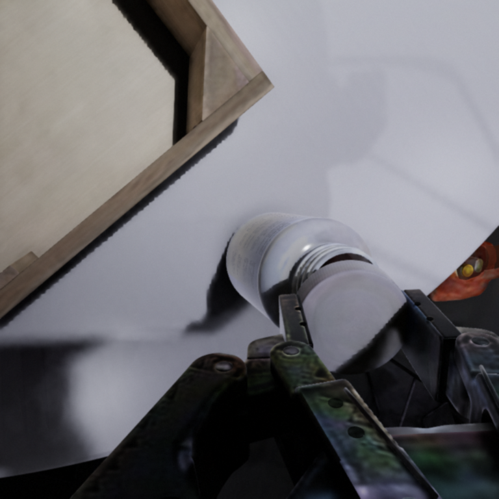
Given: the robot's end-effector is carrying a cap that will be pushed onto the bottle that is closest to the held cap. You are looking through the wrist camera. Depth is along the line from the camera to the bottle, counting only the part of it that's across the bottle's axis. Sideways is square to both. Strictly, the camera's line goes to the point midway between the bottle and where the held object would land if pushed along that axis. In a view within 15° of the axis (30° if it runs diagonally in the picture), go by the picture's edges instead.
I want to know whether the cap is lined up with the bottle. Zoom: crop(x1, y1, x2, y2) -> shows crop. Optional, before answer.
crop(200, 190, 400, 390)
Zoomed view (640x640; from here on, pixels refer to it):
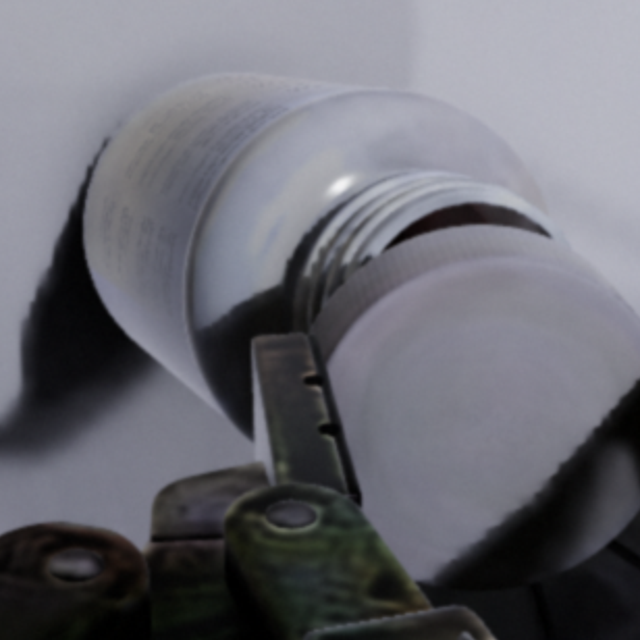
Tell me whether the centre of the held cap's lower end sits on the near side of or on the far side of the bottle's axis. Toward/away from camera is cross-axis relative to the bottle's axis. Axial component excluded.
near side
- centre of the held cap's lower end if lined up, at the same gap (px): (523,351)
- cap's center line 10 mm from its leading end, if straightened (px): (513,413)
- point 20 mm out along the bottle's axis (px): (554,364)
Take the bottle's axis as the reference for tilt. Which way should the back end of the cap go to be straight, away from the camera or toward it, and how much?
Away from the camera, 9 degrees.
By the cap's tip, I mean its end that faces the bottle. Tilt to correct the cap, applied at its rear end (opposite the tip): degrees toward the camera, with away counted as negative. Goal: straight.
-9°
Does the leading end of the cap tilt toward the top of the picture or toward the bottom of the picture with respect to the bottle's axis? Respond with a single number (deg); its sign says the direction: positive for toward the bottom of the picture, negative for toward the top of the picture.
-15
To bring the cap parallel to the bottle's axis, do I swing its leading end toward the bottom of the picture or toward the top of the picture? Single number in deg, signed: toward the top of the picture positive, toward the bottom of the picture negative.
-15
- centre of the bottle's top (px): (468,327)
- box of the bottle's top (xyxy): [341, 190, 589, 461]
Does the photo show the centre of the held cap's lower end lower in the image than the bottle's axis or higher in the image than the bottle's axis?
lower
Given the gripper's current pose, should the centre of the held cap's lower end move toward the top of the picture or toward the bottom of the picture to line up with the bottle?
up
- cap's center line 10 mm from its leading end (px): (489,429)
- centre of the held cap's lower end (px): (468,390)
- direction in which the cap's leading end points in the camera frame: [-0.02, -0.29, 0.96]
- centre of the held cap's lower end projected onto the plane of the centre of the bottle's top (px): (417,363)
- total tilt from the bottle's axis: 18°
